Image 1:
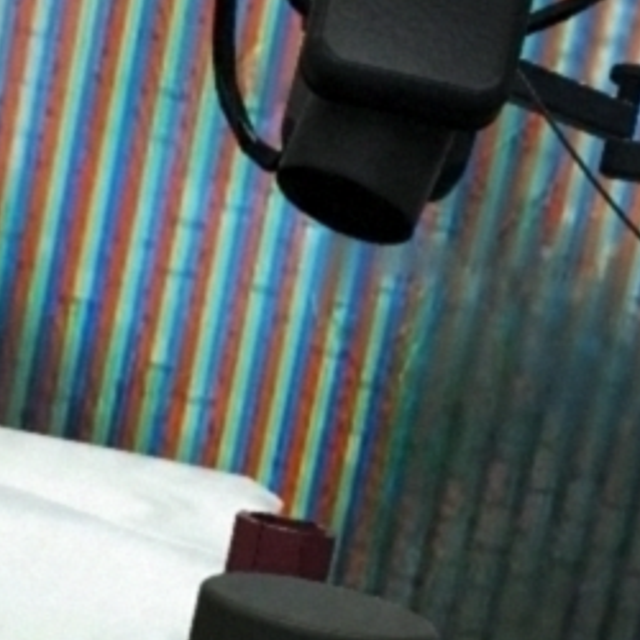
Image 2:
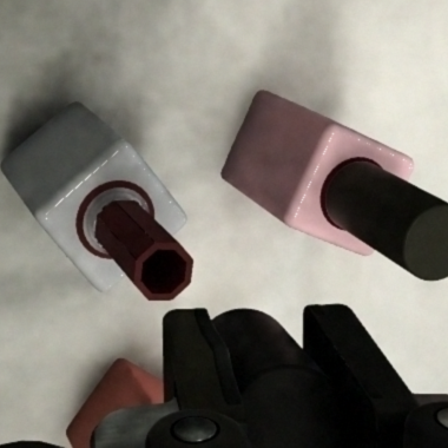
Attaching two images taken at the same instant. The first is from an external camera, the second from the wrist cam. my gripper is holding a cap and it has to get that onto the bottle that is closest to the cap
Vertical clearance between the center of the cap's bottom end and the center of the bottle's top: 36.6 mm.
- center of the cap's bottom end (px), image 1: (343, 208)
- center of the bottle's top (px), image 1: (288, 523)
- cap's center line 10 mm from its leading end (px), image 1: (376, 130)
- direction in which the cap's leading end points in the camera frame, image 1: [-0.37, 0.92, -0.13]
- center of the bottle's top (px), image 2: (163, 271)
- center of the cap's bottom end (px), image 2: (242, 358)
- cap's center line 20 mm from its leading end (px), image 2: (266, 395)
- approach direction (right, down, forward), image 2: [-0.29, -0.22, 0.93]
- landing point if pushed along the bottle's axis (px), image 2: (168, 278)
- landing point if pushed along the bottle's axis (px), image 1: (275, 521)
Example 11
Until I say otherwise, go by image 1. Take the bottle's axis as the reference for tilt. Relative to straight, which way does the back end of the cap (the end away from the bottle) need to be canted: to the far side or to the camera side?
Camera side
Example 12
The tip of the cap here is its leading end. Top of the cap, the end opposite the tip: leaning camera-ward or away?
Away
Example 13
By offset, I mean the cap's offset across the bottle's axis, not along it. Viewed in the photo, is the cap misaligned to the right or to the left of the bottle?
Left
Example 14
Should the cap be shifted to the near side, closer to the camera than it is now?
No
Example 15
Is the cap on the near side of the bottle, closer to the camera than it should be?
Yes
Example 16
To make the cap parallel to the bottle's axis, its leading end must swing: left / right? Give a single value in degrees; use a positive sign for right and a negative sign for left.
10
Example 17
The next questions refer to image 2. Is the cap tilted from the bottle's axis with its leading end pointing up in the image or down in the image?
down
